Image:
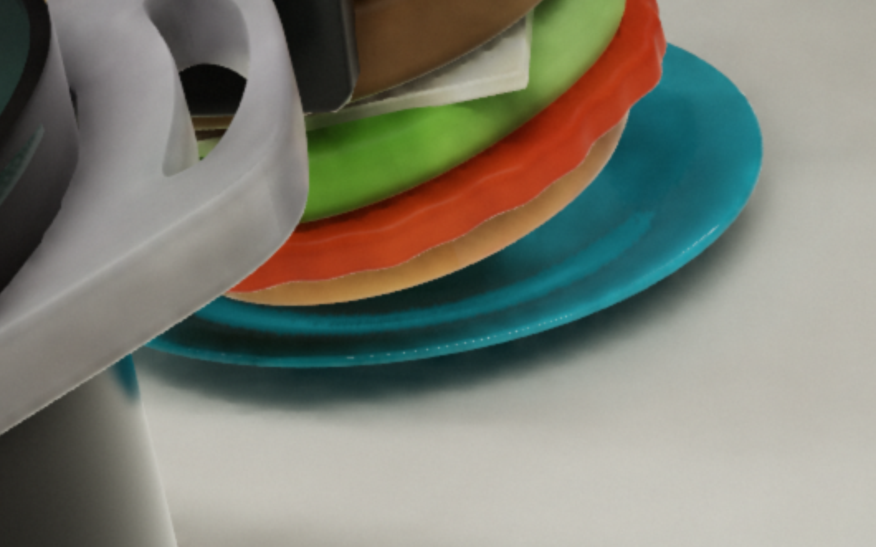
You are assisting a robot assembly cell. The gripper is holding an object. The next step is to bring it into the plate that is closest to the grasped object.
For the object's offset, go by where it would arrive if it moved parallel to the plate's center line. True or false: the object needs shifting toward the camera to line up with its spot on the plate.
False
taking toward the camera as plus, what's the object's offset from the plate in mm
+16.4 mm
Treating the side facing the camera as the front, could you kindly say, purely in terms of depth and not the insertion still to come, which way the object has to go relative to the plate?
Toward the back
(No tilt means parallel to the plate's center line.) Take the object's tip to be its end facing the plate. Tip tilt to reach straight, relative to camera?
3.7° toward the camera.
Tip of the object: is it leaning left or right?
Right.
